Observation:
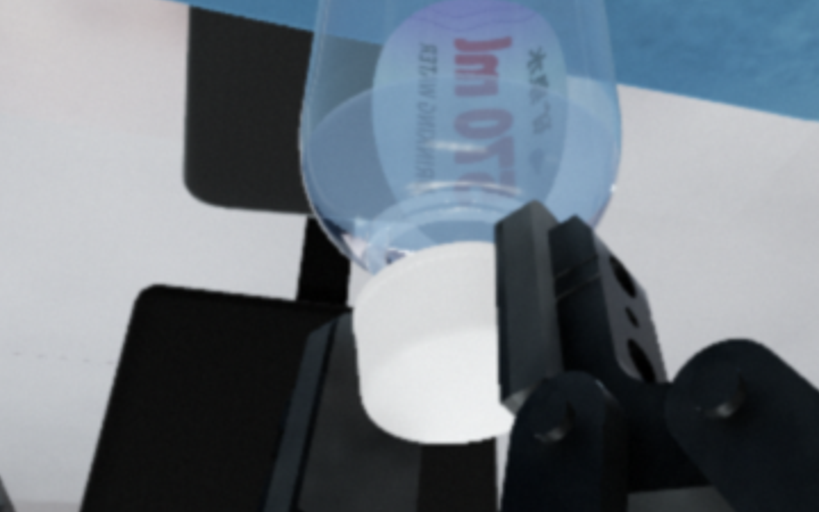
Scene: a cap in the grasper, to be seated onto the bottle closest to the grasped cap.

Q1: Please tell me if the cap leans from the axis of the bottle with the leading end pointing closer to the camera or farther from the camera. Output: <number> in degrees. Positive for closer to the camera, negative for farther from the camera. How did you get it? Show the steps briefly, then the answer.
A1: If it were straight, the cap would be seen about 64° from end-on
It's seen about 54° from end-on
Its tail end leans 64 - 54 = 10° closer to the camera, so its leading end points farther from the camera
Answer: -10
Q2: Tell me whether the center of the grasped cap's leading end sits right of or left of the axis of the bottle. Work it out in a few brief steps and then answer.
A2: Leading end at [454, 308], bottle at [459, 261]
Gap along the axis ≈ 9.3 mm
Pushed straight on, it lands at [454, 256]
Its miss has a component of 4.9 px left
Scale that way ≈ 6.02 px/mm
Offset = 4.9 / 6.02 = 0.8 mm
Answer: left
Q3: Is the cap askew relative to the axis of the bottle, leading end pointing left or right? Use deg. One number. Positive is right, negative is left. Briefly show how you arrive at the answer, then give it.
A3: Leading end at [454, 308]
10 mm back along its center line: [463, 362]
If it were straight, that would be at [453, 368]
The difference has a component of 9.6 px right
At about 6.63 px/mm, that's 9.6 / 6.63 = 1.4 mm
Its tail end leans asin(1.4 / 10) = 8° that way, so its leading end points left
Answer: -8
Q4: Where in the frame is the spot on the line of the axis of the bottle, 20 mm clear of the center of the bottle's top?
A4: [459, 377]
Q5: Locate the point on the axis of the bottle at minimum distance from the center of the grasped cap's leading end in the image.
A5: [459, 313]
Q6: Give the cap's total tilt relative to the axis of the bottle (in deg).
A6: 13°
